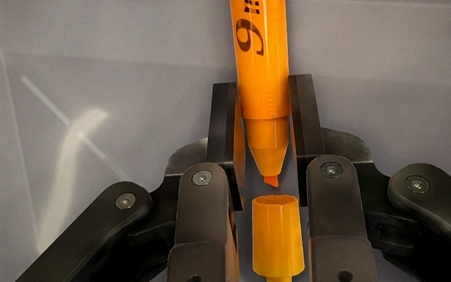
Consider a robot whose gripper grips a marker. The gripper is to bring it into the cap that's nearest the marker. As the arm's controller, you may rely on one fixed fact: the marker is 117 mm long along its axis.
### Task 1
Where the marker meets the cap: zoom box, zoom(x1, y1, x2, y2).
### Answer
zoom(220, 100, 360, 240)
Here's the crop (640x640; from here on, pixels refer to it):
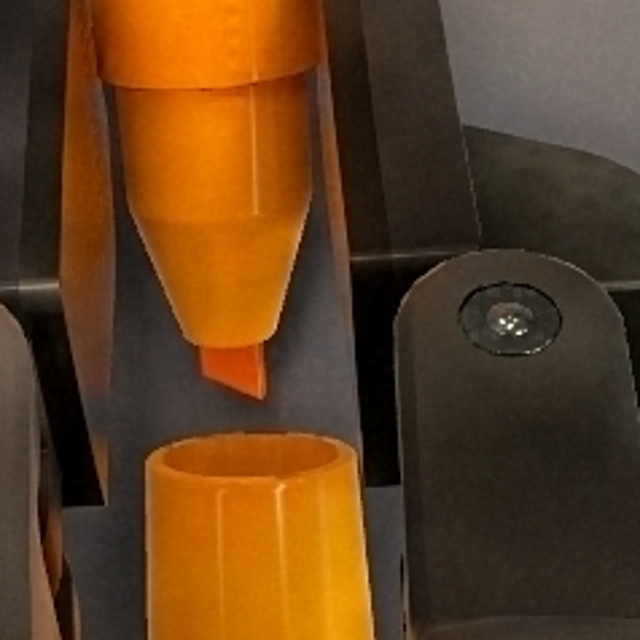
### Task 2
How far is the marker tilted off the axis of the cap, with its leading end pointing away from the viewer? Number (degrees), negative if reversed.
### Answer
9
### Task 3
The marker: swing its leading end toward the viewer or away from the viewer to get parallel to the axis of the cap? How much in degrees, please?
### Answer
toward, 9°
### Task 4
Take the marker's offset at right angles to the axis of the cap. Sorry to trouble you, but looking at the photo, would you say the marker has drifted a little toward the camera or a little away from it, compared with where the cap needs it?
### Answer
away
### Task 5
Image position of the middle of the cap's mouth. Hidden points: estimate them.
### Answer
(250, 455)
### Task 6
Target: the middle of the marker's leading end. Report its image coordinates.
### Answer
(242, 395)
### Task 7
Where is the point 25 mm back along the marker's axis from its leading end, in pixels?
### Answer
(218, 80)
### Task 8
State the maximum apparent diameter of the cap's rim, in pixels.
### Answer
178 px
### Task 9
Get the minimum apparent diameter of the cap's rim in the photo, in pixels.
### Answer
42 px
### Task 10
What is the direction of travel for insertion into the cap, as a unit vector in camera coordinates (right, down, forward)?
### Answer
[0.06, 0.99, 0.10]
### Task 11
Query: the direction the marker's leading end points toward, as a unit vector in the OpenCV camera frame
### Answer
[0.10, 0.96, 0.25]
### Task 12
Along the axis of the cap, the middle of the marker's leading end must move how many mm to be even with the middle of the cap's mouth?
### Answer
4.2 mm
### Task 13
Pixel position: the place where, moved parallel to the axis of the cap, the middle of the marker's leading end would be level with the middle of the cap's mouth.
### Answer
(245, 449)
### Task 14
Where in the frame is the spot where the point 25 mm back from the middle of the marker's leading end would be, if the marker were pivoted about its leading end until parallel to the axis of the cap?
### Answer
(224, 74)
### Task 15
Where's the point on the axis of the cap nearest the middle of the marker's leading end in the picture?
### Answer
(247, 400)
